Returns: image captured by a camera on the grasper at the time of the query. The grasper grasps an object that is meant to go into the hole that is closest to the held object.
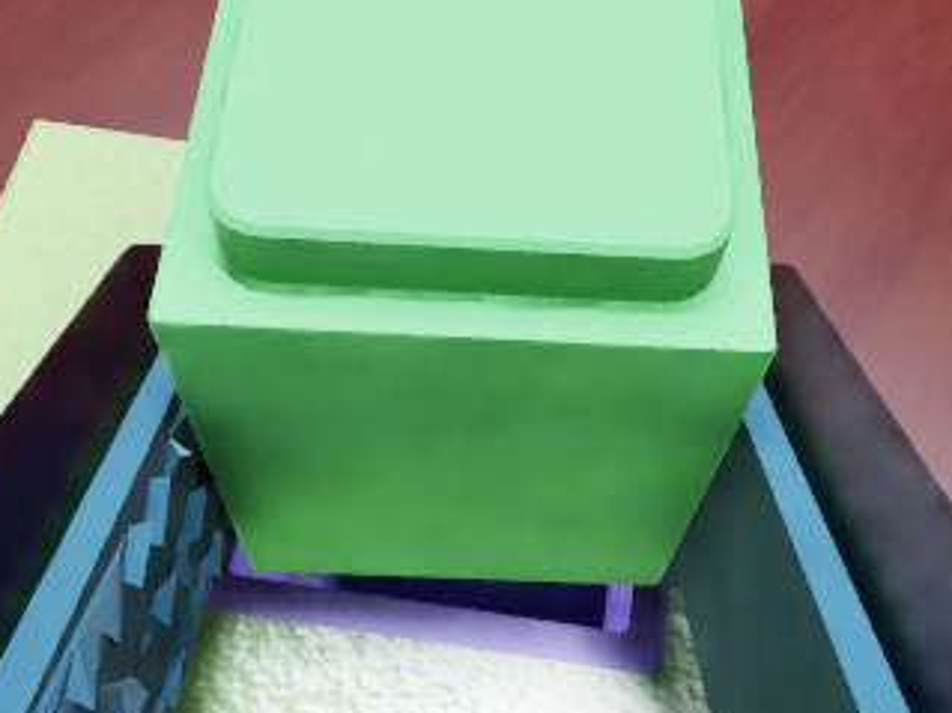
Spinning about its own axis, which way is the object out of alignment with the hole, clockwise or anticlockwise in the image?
It's out anticlockwise.
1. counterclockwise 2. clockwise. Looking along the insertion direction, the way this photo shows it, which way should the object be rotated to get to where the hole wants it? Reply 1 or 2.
2
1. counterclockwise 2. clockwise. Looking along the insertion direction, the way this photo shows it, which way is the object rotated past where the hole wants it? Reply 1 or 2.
1
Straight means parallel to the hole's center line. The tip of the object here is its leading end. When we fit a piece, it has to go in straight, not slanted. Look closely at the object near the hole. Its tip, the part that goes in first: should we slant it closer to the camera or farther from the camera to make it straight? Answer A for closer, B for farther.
B
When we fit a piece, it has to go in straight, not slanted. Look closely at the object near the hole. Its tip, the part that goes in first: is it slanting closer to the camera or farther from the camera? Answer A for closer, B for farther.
A
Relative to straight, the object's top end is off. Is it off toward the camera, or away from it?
away
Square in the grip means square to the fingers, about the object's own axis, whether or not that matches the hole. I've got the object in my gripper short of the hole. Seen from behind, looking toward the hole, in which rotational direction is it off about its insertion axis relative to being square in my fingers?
Clockwise
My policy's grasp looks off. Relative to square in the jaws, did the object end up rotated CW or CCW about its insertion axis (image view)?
CW
